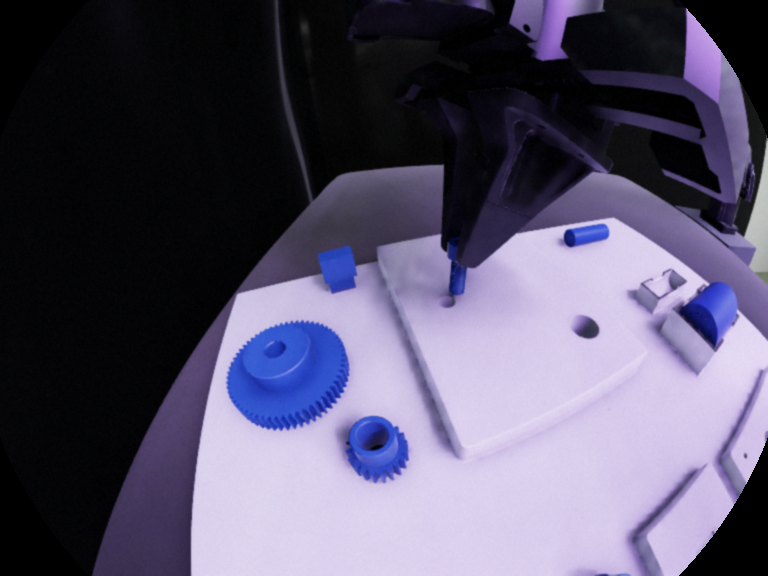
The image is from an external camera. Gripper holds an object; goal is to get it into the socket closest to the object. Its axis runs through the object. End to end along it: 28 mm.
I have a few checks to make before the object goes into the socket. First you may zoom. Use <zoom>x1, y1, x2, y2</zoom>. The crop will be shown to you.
<zoom>400, 230, 500, 330</zoom>
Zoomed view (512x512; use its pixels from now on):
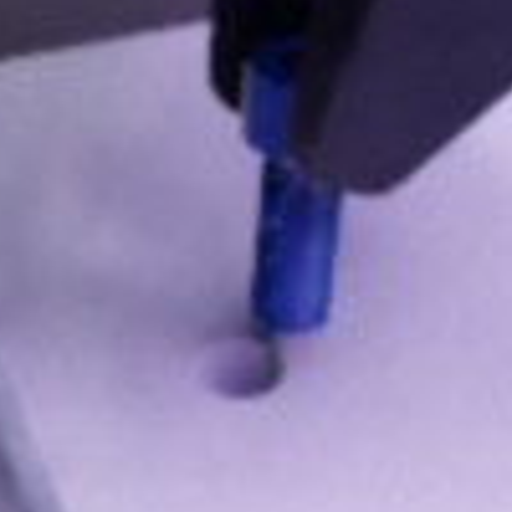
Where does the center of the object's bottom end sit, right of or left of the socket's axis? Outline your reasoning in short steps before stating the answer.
Bottom at (289,313), socket at (239,367)
Gap along the axis ≈ 2.6 mm
Pushed straight in, it lands at (288,333)
Its miss has a component of 47.9 px right
Scale that way ≈ 9.74 px/mm
Offset = 47.9 / 9.74 = 4.9 mm
Answer: Right
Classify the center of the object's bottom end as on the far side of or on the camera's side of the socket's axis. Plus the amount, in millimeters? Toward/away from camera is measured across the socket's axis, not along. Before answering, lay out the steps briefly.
Bottom at (289,313), socket at (239,367)
Gap along the axis ≈ 2.6 mm
Pushed straight in, it lands at (288,333)
Its miss has a component of 36.2 px away from the camera
Scale that way ≈ 6.15 px/mm
Offset = 36.2 / 6.15 = 5.9 mm
Answer: Far side, 5.9 mm
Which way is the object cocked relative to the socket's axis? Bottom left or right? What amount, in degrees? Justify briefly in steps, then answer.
Bottom at (289,313)
10 mm back along its center line: (296,229)
If it were straight, that would be at (293,231)
The difference has a component of 4.0 px right
At about 10.07 px/mm, that's 4.0 / 10.07 = 0.4 mm
Its tail end leans asin(0.4 / 10) = 2° that way, so its bottom points left
Answer: Left, 2°
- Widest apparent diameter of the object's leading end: 80 px
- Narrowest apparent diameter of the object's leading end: 46 px
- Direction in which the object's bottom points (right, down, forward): [0.07, 0.83, 0.56]
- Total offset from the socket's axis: 7.7 mm
